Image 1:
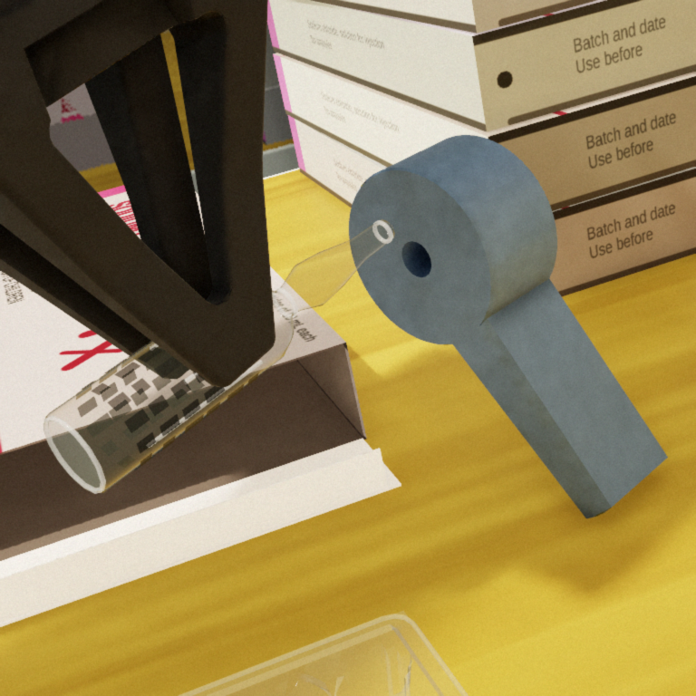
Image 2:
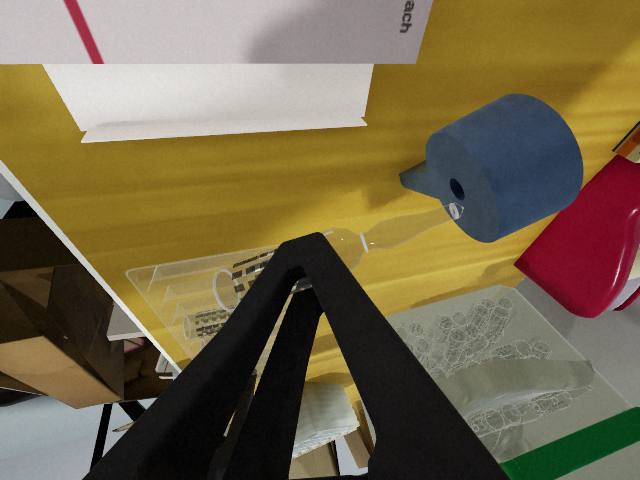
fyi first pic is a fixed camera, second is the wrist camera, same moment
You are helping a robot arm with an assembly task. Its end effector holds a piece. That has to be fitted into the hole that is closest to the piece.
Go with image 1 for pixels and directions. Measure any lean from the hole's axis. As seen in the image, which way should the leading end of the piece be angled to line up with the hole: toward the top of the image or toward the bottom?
bottom
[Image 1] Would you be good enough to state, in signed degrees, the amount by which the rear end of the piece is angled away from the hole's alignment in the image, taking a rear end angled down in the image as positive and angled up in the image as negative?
+6.2°
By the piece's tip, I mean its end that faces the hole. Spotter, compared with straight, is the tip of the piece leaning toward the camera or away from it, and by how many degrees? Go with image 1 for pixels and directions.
Toward the camera, 4.7°
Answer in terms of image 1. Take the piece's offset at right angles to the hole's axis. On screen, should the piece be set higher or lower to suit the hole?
lower
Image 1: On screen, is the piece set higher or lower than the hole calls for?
higher
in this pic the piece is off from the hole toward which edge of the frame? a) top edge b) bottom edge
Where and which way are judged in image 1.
a
